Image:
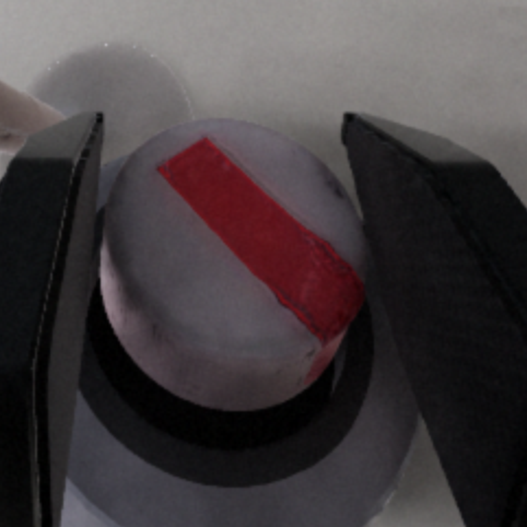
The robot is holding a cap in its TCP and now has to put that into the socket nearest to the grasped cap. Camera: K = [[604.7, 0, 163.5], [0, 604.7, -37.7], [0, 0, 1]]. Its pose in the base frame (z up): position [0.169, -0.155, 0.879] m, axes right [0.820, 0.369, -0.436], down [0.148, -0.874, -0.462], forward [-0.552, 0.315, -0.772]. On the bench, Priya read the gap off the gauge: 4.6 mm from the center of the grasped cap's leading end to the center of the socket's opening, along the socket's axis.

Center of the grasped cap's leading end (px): (222, 268)
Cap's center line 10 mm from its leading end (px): (231, 232)
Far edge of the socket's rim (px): (236, 190)
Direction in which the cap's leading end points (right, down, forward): [-0.08, 0.82, 0.57]
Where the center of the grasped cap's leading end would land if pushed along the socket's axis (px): (219, 284)
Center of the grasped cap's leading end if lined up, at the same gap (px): (219, 277)
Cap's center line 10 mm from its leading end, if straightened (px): (230, 229)

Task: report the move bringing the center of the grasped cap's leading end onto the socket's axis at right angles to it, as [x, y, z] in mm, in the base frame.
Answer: [0.4, -1.4, 1.0]

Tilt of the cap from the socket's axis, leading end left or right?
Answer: Left

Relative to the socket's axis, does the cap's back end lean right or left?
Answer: Right

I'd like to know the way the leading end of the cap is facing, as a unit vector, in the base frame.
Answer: [-0.26, -0.57, -0.78]

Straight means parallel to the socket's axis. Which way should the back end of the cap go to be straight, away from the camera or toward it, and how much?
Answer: Away from the camera, 3 degrees.

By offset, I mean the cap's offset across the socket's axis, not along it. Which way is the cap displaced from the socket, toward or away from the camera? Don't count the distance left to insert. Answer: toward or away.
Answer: away

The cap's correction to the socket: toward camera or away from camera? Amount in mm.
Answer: Toward camera, 1.8 mm.

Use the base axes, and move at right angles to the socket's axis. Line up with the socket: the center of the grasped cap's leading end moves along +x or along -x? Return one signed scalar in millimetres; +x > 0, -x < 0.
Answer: 0.4

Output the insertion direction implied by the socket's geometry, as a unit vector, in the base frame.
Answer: [-0.21, -0.61, -0.76]
